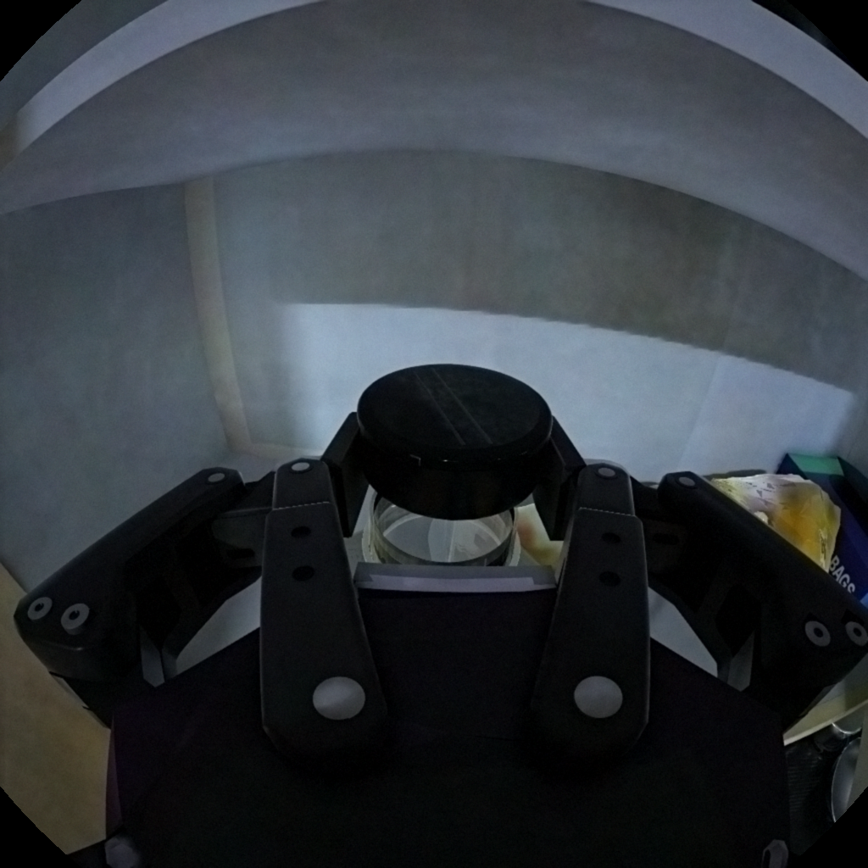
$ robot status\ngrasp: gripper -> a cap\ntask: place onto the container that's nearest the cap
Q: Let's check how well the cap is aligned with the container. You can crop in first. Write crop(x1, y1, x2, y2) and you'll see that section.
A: crop(340, 320, 600, 580)
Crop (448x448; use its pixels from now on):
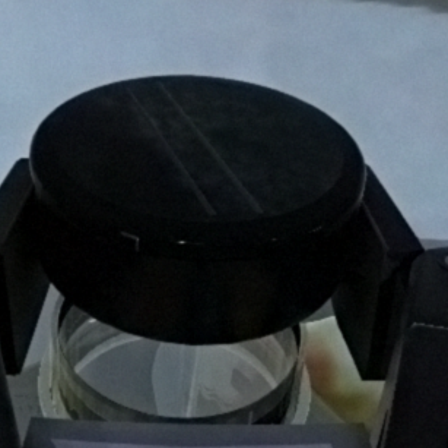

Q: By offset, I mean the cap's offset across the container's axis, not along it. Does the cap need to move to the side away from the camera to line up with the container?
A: No

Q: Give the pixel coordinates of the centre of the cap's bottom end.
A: (192, 235)

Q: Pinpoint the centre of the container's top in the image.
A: (180, 321)

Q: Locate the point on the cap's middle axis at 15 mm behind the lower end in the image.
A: (197, 161)

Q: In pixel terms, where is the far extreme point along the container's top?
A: (187, 242)

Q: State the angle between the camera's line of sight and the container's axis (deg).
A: 46.1°

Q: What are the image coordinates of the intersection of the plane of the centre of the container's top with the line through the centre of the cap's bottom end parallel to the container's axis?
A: (186, 306)

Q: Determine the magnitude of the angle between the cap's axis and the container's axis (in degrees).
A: 0.2°
